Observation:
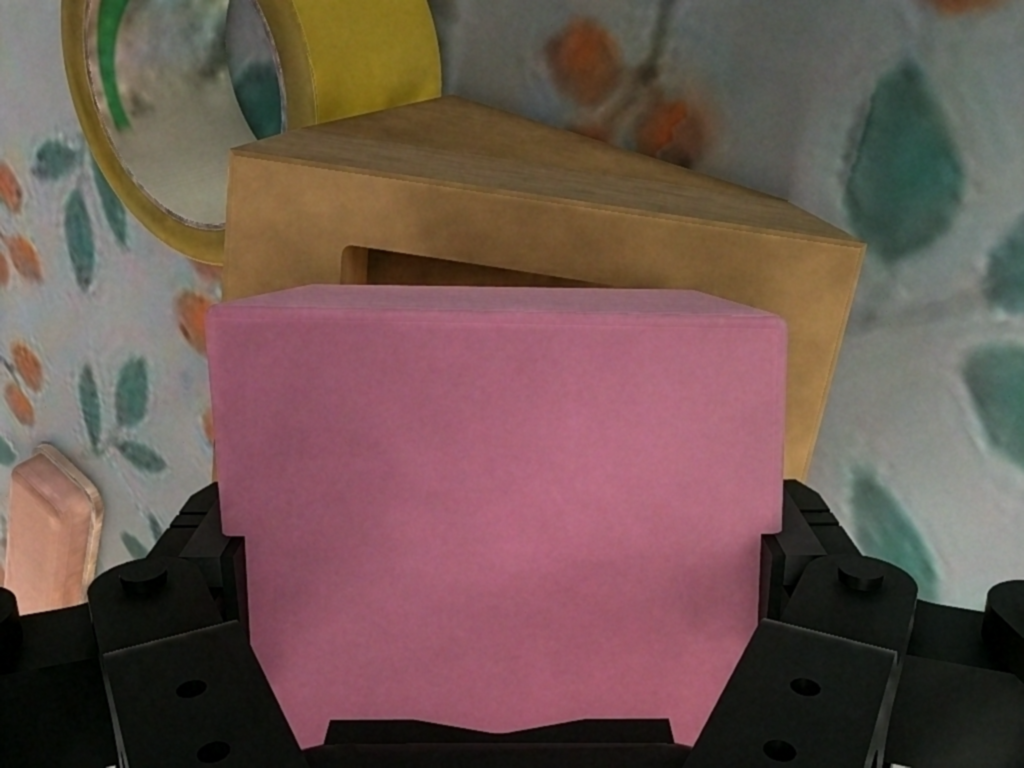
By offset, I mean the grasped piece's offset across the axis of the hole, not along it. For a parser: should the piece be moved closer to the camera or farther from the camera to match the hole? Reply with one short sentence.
It should be moved farther from the camera.
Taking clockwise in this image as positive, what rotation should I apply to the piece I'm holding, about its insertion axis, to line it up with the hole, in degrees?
+7.8°
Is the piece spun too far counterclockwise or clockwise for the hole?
Counterclockwise
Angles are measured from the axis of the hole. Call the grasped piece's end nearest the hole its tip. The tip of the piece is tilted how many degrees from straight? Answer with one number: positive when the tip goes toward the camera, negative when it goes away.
-8.7°
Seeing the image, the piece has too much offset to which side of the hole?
The left
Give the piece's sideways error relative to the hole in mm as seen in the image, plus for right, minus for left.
-1 mm
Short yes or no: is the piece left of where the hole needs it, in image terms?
Yes
